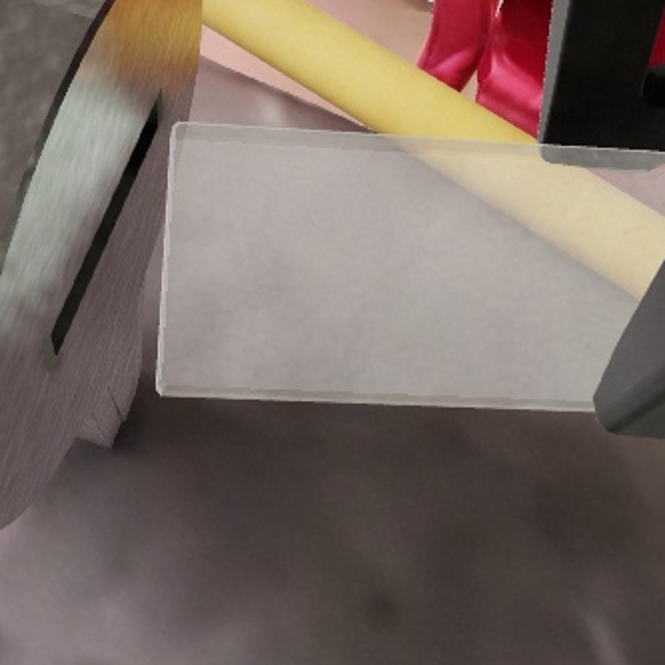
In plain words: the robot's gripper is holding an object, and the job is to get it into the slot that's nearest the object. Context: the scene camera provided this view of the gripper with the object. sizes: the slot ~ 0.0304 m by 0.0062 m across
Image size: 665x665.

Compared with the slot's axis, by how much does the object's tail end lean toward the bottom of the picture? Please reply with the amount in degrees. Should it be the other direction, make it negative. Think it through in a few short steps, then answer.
Leading end at [164, 251]
50 mm back along its center line: [599, 273]
If it were straight, that would be at [624, 395]
The difference has a component of 114.1 px toward the top of the picture
At about 9.49 px/mm, that's 114.1 / 9.49 = 12.0 mm
Its tail end leans asin(12.0 / 50) = 14° that way, so its leading end points toward the bottom of the picture
Final answer: -14

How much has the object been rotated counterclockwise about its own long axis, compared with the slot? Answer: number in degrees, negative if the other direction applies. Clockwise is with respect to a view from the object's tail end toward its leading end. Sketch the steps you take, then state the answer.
Across its leading end, its midline runs from [156, 392] to [171, 127]
Matched to the slot, that would run from [157, 385] to [170, 138]
So it's rolled about 11° counterclockwise
Final answer: 11

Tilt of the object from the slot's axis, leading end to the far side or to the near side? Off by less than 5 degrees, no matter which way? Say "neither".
Near side

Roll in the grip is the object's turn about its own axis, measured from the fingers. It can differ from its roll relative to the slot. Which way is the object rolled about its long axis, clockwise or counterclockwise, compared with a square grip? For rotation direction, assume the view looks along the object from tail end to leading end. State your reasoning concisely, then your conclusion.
Across its leading end, its midline runs from [156, 392] to [171, 127]
Square in the fingers, that would run from [157, 386] to [170, 137]
So it's rolled about 10° counterclockwise
Final answer: Counterclockwise

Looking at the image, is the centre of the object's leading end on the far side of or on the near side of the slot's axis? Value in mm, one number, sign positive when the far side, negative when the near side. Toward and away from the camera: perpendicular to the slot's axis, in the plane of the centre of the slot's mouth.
-0.5

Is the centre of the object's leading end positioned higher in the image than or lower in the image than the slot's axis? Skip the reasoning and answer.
Lower

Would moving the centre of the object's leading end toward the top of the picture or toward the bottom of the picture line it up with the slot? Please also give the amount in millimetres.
Up, 1.5 mm
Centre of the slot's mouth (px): [109, 219]
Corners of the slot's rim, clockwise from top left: [157, 98], [157, 127], [56, 358], [50, 334]
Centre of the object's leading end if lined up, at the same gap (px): [169, 238]
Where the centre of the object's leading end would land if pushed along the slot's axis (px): [104, 232]
